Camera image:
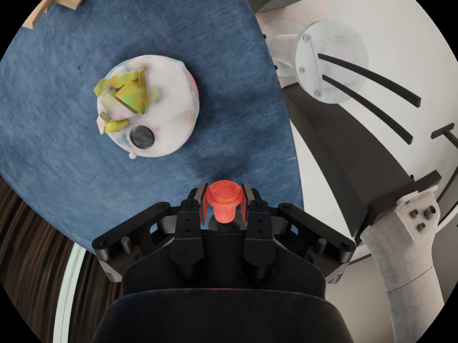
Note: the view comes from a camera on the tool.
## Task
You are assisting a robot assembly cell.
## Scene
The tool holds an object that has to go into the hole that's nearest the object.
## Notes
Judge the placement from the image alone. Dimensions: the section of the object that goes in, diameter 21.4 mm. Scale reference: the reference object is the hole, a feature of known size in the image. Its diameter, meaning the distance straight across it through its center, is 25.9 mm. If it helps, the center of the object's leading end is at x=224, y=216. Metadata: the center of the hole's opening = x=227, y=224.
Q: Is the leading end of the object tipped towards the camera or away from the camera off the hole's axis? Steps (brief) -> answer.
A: Leading end at x=224, y=216
30 mm back along its center line: x=224, y=193
If it were straight, that would be at x=224, y=197
The difference has a component of 4.1 px away from the camera
At about 0.92 px/mm, that's 4.1 / 0.92 = 4.5 mm
Its rear end leans asin(4.5 / 30) = 9° that way, so its leading end points towards the camera
So: Towards

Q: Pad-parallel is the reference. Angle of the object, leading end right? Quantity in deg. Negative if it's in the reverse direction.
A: +1

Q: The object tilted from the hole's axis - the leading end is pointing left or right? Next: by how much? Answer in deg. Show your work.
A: Leading end at x=224, y=216
30 mm back along its center line: x=224, y=193
If it were straight, that would be at x=224, y=197
The difference has a component of 0.0 px right
At about 1.19 px/mm, that's 0.0 / 1.19 = 0.0 mm
Its rear end leans asin(0.0 / 30) = 0° that way
So: 0°

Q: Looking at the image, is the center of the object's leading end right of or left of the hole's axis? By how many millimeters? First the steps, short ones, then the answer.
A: Leading end at x=224, y=216, hole at x=227, y=224
Gap along the axis ≈ 16.6 mm
Pushed straight in, it lands at x=224, y=225
Its miss has a component of 3.0 px left
Scale that way ≈ 0.96 px/mm
Offset = 3.0 / 0.96 = 3.1 mm
So: 3.1 mm left
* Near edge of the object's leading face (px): x=224, y=224
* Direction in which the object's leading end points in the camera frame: [-0.01, 0.83, 0.56]
